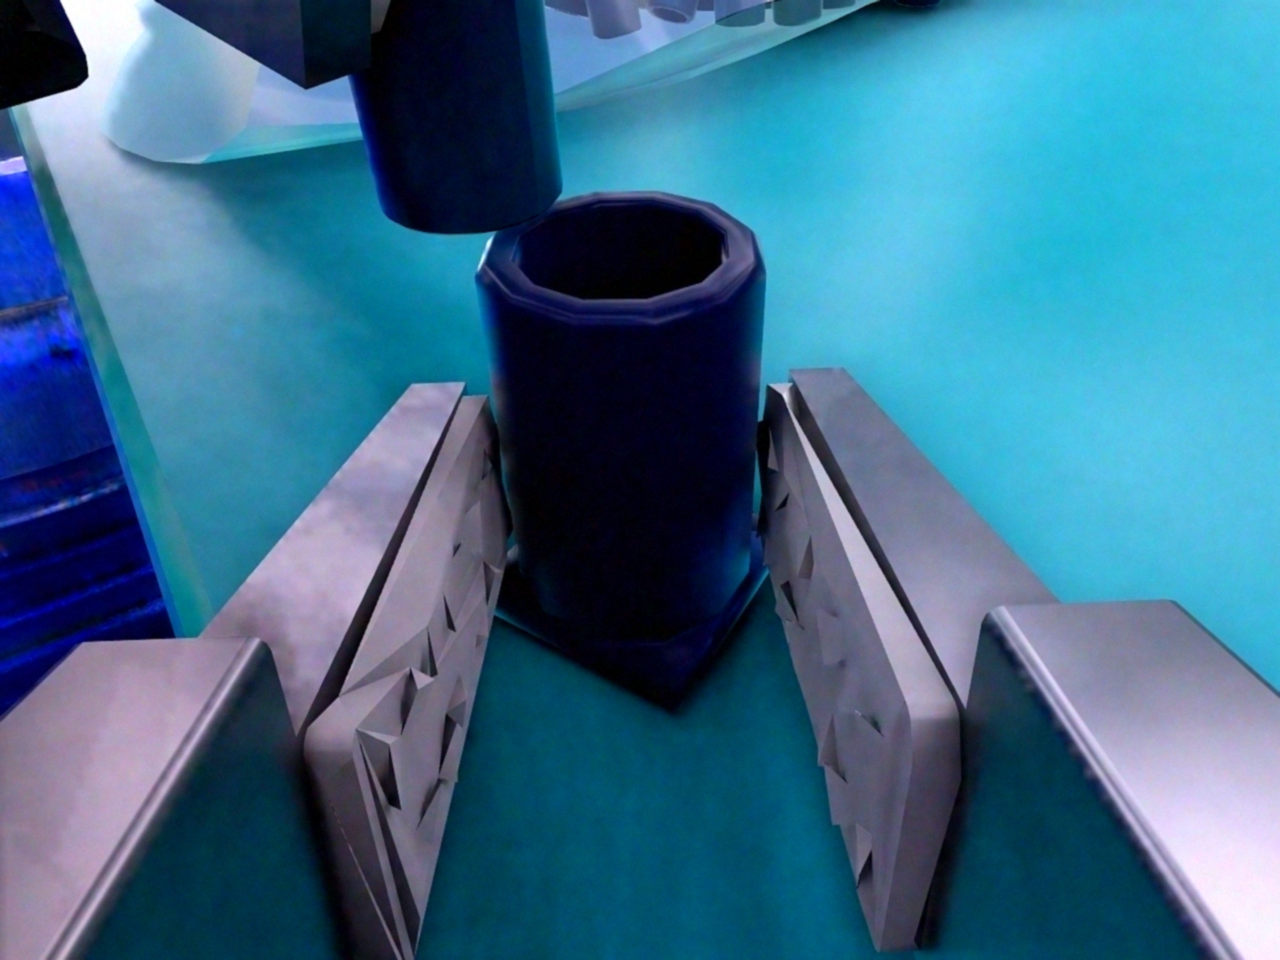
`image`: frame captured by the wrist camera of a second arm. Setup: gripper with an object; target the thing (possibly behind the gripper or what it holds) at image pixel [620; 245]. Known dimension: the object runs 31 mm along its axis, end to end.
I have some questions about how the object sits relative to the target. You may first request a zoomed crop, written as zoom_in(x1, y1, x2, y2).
zoom_in(90, 0, 850, 760)
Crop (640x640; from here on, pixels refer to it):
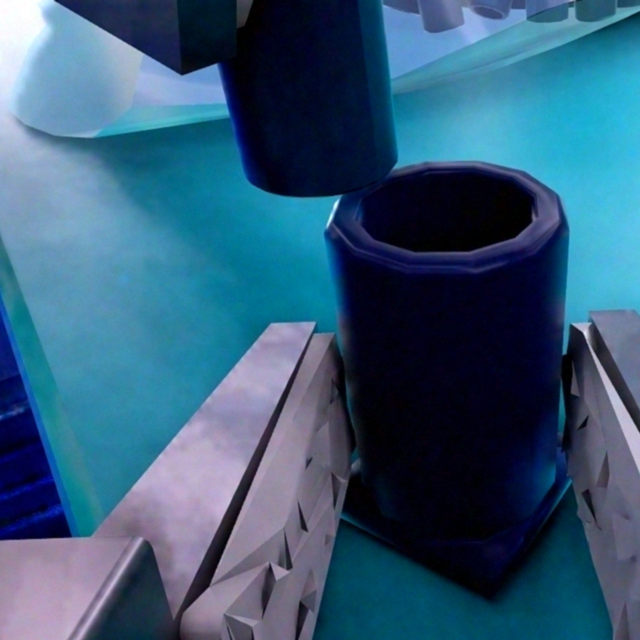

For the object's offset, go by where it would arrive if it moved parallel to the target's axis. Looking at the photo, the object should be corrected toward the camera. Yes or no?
Yes

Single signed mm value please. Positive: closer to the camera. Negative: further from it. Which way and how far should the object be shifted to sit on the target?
6.5

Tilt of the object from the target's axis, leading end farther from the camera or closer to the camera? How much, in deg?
Closer, 1.1°

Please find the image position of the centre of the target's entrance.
(446, 206)

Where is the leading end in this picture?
(322, 167)

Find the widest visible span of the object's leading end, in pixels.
154 px

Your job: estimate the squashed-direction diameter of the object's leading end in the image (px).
60 px

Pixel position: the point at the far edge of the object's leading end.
(324, 139)

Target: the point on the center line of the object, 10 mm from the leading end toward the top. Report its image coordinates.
(299, 35)

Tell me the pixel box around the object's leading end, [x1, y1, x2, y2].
[245, 139, 398, 201]

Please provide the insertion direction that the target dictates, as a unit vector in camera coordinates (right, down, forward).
[0.03, 0.74, 0.67]

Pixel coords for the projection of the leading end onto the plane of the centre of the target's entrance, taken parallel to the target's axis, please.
(325, 180)
